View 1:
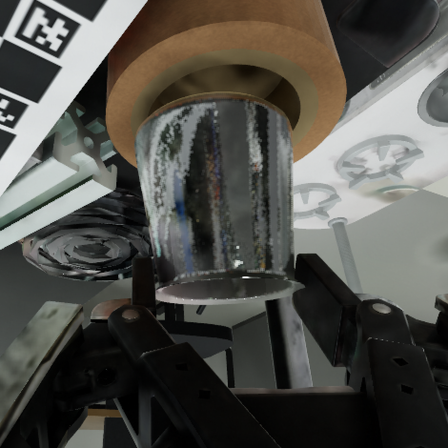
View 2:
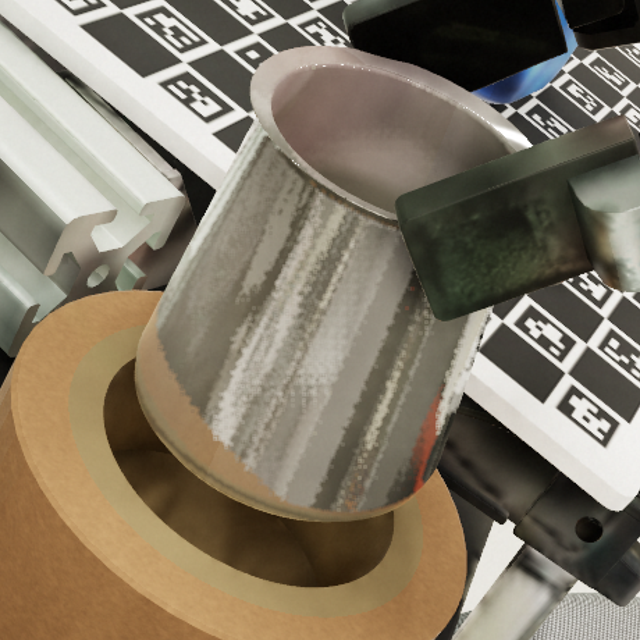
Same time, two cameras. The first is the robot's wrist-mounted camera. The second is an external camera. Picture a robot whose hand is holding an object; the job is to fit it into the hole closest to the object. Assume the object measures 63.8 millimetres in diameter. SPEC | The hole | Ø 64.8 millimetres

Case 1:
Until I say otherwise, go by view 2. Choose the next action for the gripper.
Swing the object's tail end 8.4° right and 5.0° away from the camera, pivoting on its leading end. Move the object 0.70 cm toward the camera. Then push it straight in.
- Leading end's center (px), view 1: [210, 130]
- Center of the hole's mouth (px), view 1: [222, 123]
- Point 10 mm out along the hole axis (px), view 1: [224, 141]
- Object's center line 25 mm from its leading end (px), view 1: [214, 185]
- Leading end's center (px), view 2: [282, 420]
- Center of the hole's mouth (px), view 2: [254, 460]
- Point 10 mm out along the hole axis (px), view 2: [277, 425]
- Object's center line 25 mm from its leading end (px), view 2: [322, 324]
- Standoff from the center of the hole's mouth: 0.69 cm
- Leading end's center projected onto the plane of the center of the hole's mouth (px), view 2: [266, 444]
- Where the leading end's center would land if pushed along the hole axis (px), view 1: [209, 117]
